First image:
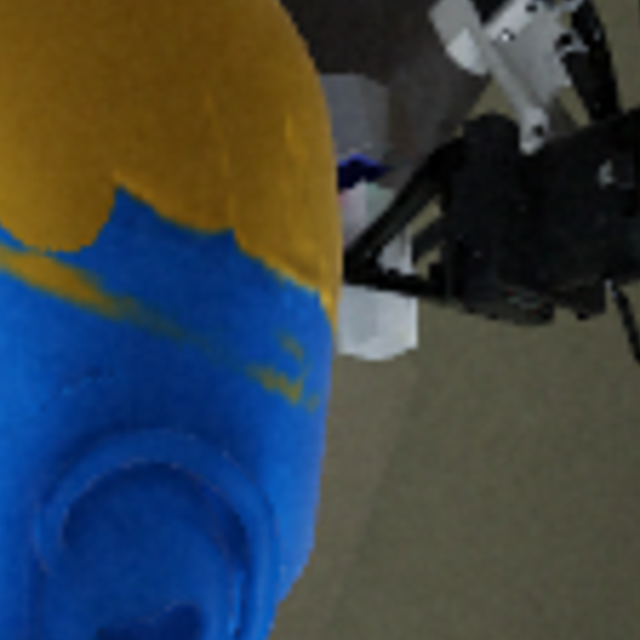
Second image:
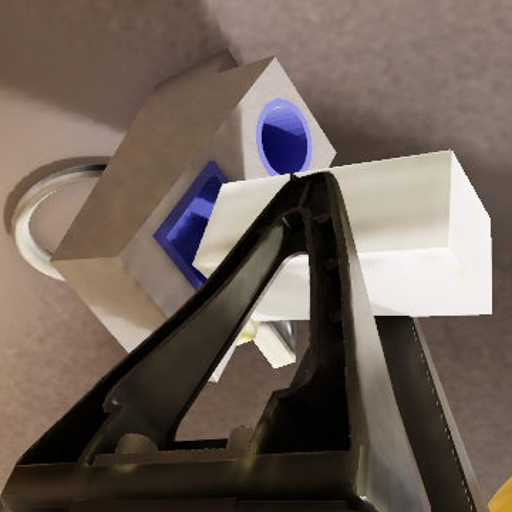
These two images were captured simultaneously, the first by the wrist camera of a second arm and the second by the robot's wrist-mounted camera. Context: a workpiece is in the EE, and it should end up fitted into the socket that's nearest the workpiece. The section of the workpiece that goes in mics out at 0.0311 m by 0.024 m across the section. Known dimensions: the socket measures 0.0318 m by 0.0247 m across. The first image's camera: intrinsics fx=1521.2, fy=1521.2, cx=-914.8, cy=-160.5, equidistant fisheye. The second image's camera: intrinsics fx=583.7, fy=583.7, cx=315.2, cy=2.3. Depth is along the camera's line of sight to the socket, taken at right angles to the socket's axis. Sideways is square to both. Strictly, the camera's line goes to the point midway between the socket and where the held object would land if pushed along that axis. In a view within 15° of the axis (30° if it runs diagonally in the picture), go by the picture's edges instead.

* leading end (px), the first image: [365, 198]
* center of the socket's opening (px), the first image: [348, 175]
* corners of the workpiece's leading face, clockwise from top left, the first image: [324, 201], [362, 181], [405, 194], [367, 213]
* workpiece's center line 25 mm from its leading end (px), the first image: [369, 253]
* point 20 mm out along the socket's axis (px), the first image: [357, 218]
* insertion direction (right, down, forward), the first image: [0.14, -0.81, 0.57]
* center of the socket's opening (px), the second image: [220, 242]
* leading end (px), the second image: [238, 250]
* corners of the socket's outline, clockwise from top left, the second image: [213, 172], [267, 246], [228, 317], [166, 237]
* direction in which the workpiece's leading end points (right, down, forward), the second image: [-0.87, 0.23, 0.44]
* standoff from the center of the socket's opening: 12 mm
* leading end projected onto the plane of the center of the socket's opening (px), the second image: [208, 252]
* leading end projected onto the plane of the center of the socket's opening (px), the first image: [359, 171]
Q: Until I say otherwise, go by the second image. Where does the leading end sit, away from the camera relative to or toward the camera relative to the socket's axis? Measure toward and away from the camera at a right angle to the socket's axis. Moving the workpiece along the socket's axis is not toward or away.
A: toward
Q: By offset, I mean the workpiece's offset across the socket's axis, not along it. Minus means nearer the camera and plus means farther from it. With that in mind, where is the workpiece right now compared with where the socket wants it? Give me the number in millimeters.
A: -5 mm
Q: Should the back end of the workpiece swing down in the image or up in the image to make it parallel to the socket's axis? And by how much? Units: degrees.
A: 0°
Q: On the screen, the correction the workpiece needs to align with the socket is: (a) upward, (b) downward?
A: (a) upward
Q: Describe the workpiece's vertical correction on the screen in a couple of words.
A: Move it up
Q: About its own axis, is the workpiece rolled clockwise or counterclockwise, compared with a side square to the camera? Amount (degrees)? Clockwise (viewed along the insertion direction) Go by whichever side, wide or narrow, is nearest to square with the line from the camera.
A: 30° clockwise
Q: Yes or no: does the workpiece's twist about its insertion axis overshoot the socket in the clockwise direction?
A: No
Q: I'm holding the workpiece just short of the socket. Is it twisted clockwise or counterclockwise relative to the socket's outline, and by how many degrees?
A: Counterclockwise, 13 degrees.
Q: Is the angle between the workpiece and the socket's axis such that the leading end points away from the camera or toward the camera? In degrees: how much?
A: 9° toward
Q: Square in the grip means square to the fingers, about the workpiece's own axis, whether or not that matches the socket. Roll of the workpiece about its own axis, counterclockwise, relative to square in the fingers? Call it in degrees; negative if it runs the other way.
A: 6
